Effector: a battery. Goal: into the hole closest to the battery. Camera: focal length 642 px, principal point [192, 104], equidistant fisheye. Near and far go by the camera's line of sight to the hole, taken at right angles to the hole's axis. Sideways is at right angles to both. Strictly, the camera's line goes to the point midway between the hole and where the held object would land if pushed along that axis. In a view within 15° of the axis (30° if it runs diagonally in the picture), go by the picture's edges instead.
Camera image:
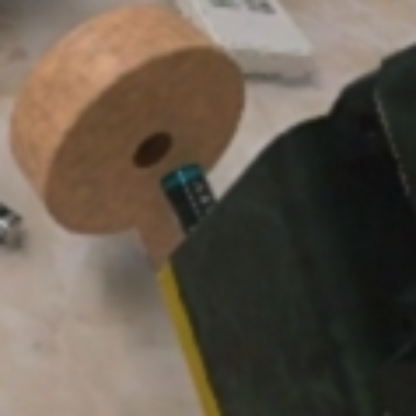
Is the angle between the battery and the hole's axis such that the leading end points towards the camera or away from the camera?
Towards
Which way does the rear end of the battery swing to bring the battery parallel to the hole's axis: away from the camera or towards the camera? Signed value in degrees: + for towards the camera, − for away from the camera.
19
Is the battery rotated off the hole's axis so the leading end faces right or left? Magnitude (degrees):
Right, 17°
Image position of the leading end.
[178, 170]
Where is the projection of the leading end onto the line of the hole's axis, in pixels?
[170, 169]
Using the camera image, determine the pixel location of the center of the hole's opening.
[153, 150]
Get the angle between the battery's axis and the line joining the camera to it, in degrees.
79°
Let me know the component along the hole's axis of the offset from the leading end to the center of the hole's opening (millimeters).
7 mm
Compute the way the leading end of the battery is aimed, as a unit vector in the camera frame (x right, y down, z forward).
[-0.41, -0.87, 0.26]
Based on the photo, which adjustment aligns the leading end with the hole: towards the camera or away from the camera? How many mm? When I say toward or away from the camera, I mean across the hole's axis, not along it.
Towards, 3 mm
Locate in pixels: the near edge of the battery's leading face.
[173, 168]
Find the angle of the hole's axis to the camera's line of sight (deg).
57°
